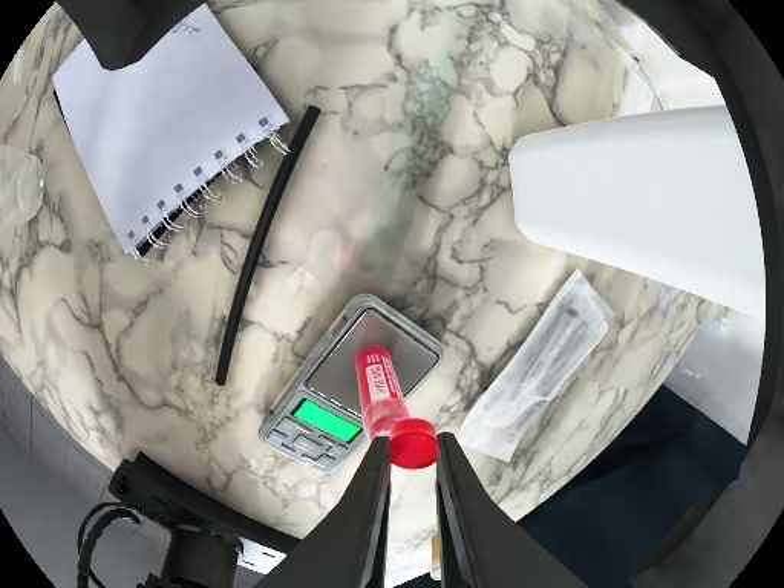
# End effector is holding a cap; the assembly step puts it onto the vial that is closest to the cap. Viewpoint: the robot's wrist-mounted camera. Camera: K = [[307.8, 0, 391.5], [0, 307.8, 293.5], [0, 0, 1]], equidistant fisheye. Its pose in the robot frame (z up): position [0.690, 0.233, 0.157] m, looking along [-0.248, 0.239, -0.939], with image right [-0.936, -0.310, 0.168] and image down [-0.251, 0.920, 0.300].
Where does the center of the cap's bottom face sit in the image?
[413, 434]

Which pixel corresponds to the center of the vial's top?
[392, 442]

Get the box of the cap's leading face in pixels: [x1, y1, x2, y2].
[389, 417, 436, 450]

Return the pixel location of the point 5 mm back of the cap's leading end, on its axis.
[413, 444]

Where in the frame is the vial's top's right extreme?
[413, 436]

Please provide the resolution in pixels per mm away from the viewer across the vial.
1.9

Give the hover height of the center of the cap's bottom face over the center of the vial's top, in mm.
4

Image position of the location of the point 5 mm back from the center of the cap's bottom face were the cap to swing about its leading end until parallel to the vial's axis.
[416, 444]

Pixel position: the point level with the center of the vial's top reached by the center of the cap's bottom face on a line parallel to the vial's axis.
[410, 427]

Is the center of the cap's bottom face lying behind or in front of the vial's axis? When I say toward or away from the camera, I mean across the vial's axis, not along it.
In front

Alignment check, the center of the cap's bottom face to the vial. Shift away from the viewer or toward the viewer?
Away

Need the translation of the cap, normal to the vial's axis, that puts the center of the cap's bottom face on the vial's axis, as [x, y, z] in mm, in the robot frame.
[4.4, 8.1, 0.0]

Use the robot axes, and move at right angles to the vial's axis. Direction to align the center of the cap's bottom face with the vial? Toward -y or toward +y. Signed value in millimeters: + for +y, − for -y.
8

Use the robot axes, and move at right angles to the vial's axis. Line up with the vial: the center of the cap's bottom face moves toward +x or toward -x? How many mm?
4 mm +x

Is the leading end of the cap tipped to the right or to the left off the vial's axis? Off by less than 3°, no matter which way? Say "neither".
Right
